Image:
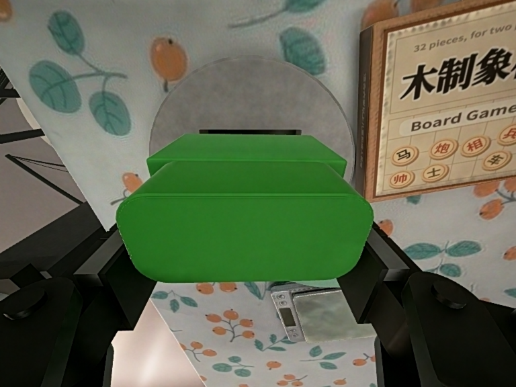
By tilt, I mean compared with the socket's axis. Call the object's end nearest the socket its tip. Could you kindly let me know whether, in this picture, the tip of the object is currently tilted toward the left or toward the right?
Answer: The tip is tilted toward the left.
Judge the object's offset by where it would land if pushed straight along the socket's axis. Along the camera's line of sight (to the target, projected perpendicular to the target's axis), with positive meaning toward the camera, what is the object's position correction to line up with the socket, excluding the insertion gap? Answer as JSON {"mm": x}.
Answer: {"mm": -4}
